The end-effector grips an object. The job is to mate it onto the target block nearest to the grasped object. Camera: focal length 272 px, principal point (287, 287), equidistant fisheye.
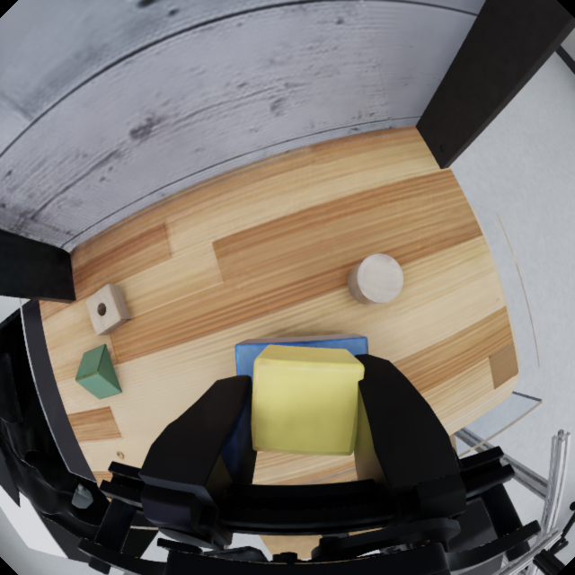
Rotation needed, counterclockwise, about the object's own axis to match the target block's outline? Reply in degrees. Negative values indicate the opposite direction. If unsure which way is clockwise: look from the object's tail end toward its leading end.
7
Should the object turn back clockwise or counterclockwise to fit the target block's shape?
counterclockwise
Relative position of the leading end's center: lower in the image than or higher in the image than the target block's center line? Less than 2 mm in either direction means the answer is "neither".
neither
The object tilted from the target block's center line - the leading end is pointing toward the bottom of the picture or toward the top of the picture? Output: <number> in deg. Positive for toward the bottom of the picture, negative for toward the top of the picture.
-1
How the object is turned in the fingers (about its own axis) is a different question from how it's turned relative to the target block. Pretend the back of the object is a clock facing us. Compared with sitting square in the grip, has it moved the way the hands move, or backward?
It has moved the way the hands move, 7°.
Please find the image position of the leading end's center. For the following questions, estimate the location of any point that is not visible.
(304, 383)
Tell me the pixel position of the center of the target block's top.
(303, 372)
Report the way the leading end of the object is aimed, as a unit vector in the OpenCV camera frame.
[0.05, 0.08, 1.00]
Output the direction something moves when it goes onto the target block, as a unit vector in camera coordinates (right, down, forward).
[0.04, 0.10, 0.99]
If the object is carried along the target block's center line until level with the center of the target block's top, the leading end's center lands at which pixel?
(303, 373)
